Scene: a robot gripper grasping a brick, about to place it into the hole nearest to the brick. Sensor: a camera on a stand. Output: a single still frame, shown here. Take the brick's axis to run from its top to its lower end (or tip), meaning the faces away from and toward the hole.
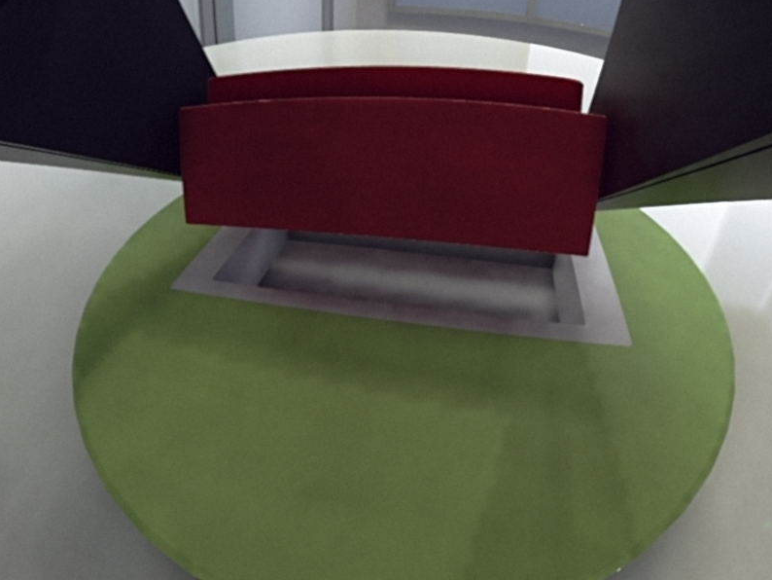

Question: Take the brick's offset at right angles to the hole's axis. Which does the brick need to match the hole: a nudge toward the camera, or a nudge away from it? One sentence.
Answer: It needs a nudge away from the camera.
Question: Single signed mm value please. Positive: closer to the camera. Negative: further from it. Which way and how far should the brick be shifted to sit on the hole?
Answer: -1.2
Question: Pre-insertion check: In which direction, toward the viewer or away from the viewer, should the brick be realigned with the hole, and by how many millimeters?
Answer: Away from the viewer, 1.2 mm
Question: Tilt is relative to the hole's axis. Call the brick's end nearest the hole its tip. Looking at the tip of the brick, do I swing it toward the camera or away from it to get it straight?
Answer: Away
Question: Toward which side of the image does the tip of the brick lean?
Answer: Left
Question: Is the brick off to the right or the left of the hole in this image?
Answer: The left
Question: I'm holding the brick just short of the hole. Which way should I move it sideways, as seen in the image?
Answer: Right.
